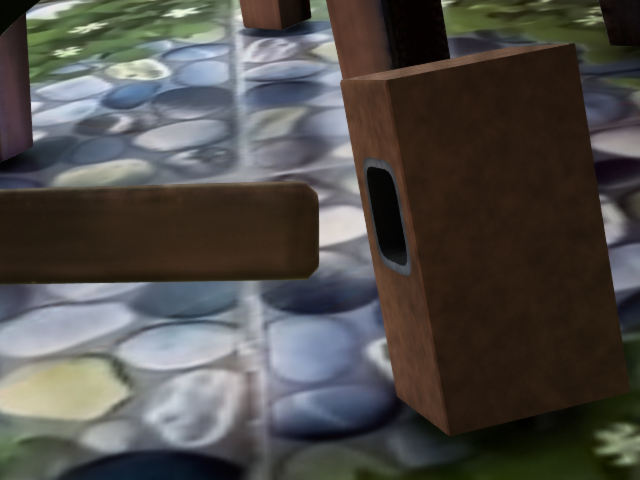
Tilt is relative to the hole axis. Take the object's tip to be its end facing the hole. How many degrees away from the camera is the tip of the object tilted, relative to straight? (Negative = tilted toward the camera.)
-3°
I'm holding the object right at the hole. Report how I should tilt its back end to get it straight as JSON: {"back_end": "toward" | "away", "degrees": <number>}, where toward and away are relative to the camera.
{"back_end": "toward", "degrees": 3}
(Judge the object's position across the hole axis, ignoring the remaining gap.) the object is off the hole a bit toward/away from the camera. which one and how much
toward, 3.5 mm
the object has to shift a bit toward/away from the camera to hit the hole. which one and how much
away, 3.5 mm
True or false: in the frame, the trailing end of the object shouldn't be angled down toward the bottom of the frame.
False
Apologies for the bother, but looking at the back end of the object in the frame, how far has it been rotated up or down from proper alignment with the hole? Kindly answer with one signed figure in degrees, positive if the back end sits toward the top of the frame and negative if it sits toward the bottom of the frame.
+11°
